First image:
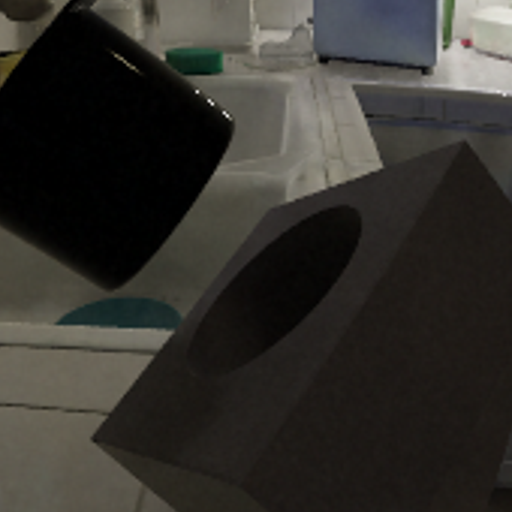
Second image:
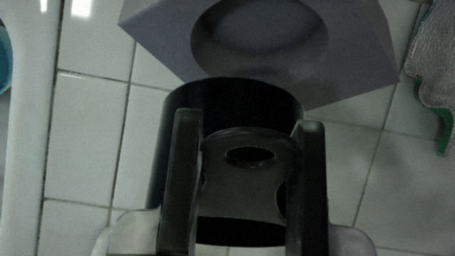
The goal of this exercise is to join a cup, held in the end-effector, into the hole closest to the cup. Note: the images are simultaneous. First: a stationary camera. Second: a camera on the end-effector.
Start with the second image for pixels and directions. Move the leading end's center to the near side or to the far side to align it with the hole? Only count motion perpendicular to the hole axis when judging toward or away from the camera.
near side
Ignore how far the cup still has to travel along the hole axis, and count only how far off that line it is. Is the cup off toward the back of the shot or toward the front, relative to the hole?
Toward the back
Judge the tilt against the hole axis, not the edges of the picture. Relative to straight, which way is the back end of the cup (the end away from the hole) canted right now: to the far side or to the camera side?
Far side
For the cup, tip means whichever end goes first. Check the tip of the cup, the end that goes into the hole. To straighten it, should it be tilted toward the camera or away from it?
Away from it
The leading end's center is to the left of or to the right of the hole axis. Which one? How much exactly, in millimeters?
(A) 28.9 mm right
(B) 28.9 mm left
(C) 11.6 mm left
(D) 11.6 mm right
C
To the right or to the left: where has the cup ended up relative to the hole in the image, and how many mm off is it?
To the left, 11.6 mm
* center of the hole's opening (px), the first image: [270, 288]
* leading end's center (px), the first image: [173, 206]
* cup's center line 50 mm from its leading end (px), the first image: [44, 117]
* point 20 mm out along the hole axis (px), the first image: [227, 244]
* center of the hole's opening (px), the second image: [258, 48]
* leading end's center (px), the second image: [233, 110]
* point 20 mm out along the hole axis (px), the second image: [258, 76]
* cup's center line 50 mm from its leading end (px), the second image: [226, 209]
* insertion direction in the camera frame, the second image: [0.06, -0.84, 0.54]
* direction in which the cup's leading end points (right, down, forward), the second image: [0.07, -0.91, 0.41]
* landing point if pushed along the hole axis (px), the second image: [237, 54]
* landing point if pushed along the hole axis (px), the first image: [254, 287]
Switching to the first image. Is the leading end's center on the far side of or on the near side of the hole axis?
far side
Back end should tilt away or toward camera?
toward
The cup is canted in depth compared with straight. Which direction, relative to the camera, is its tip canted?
Toward the camera
